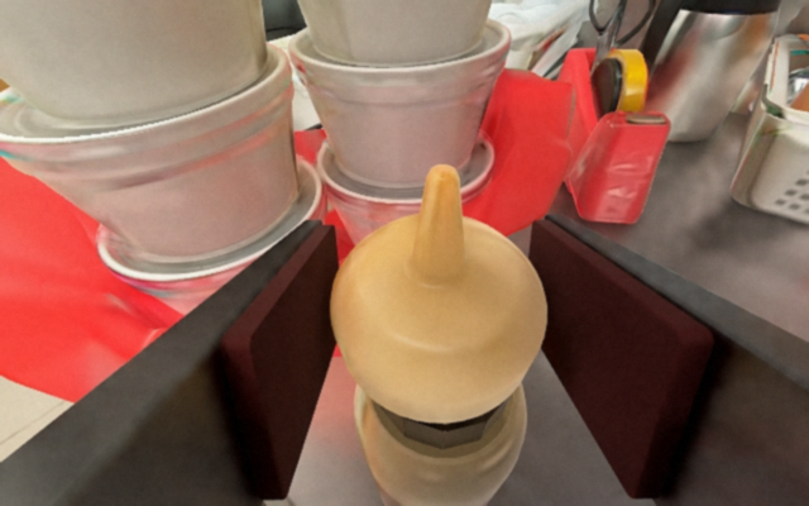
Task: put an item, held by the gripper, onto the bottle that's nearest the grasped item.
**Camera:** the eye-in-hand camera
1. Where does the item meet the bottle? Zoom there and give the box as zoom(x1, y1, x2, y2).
zoom(270, 0, 760, 490)
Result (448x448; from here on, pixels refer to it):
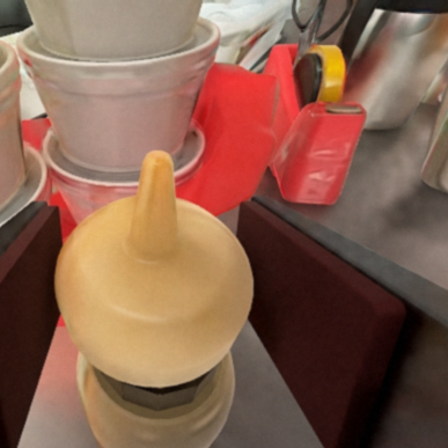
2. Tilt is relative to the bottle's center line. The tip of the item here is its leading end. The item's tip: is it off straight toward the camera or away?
Away, by 3.9°.
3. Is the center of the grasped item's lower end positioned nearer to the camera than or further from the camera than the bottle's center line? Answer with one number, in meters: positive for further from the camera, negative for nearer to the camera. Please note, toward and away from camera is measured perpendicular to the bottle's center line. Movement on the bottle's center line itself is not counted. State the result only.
-0.0004
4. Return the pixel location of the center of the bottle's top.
(157, 323)
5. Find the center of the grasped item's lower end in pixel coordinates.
(150, 295)
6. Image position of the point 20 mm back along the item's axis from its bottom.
(153, 245)
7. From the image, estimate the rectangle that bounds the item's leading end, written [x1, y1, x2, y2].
[64, 230, 239, 389]
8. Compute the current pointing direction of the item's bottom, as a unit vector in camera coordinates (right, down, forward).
[0.04, 0.65, 0.75]
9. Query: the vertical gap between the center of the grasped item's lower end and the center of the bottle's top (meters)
0.0140 m
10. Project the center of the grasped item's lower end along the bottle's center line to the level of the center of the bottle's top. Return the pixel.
(148, 323)
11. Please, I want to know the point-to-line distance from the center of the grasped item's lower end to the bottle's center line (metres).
0.0024 m
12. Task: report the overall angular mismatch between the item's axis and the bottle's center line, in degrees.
4.0 degrees
